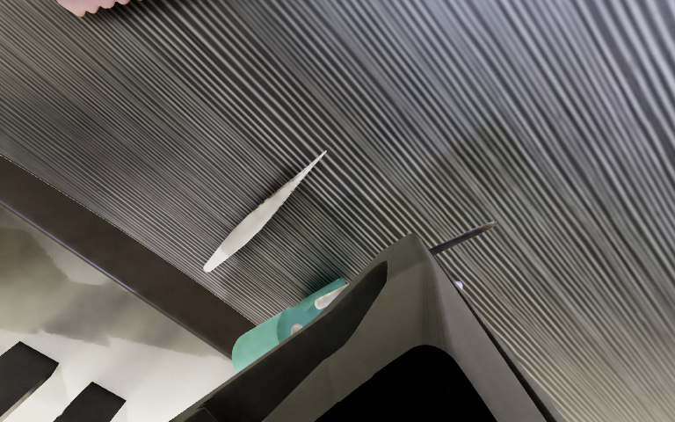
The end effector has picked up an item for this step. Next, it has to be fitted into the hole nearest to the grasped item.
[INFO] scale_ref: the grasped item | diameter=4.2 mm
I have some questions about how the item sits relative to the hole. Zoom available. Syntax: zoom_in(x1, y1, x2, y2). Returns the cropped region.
zoom_in(270, 280, 370, 380)
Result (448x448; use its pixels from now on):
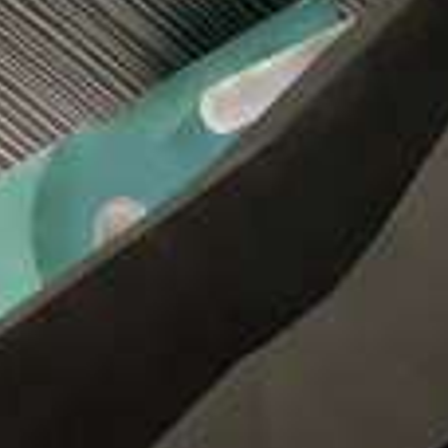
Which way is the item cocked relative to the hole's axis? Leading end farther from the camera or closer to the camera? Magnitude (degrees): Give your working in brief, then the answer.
If it were straight, the item would be seen about 46° from end-on
It's seen about 35° from end-on
Its tail end leans 46 - 35 = 11° closer to the camera, so its leading end points farther from the camera
=> 11° farther
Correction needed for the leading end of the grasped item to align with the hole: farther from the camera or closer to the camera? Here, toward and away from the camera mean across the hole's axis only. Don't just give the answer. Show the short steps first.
Leading end at x=217, y=109, hole at x=126, y=235
Gap along the axis ≈ 10.2 mm
Pushed straight in, it lands at x=148, y=147
Its miss has a component of 54.0 px farther from the camera
Scale that way ≈ 8.53 px/mm
Offset = 54.0 / 8.53 = 6.3 mm
=> Closer
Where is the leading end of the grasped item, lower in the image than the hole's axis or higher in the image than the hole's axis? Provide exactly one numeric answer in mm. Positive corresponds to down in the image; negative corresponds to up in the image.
-6.0
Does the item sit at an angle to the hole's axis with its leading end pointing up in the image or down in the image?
Up
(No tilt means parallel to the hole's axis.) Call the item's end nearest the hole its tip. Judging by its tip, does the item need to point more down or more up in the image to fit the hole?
down
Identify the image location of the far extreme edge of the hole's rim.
x=147, y=223
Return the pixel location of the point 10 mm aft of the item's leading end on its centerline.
x=280, y=80
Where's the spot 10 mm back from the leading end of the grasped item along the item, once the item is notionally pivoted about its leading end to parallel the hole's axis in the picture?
x=292, y=68
